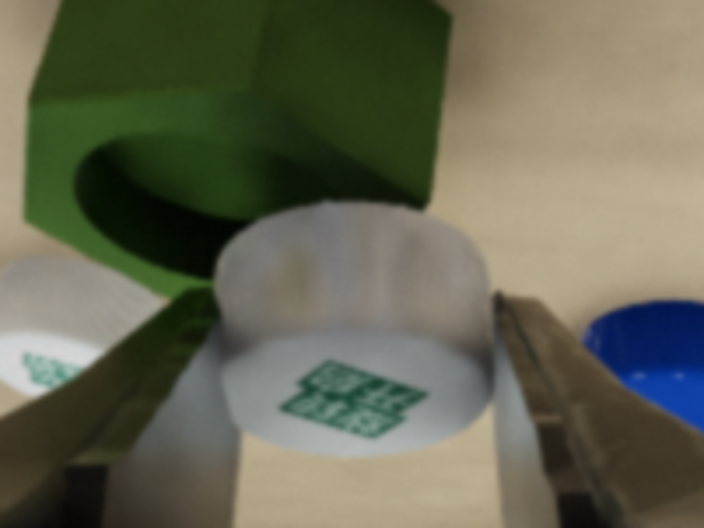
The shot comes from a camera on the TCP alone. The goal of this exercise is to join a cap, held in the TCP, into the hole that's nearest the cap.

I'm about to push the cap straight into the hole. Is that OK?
Not yet. Tilt the cap's tail end 7 degrees to the left and 5 degrees further from the camera, pivoting on its leading end. Shift the cap 16 mm to the left and 2 mm nearer to the camera. Then push it straight in.
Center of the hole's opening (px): [212, 214]
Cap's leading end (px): [352, 278]
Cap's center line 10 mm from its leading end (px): [352, 358]
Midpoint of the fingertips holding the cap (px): [352, 279]
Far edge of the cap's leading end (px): [335, 345]
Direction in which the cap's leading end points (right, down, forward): [-0.03, -0.77, 0.64]
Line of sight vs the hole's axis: 60 degrees
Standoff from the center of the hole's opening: 4 mm
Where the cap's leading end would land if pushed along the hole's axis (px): [356, 250]
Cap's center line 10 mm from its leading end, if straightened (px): [340, 360]
